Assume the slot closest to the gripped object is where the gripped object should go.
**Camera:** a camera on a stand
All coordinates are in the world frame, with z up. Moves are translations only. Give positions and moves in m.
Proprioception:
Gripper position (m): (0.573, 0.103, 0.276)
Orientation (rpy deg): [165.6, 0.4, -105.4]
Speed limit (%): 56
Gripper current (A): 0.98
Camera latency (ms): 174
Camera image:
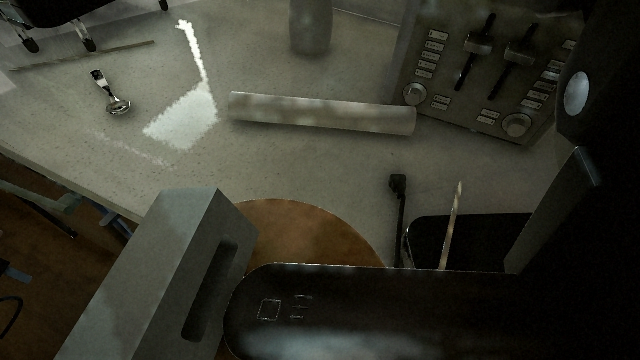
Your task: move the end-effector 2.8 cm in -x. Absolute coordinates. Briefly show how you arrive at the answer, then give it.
Now at (0.573, 0.103, 0.276)
Move by (-0.028, 0.000, 0.000)
x: 0.573 - 0.028 = 0.545
y: 0.103 + 0.000 = 0.103
z: 0.276 + 0.000 = 0.276
=> (0.545, 0.103, 0.276)
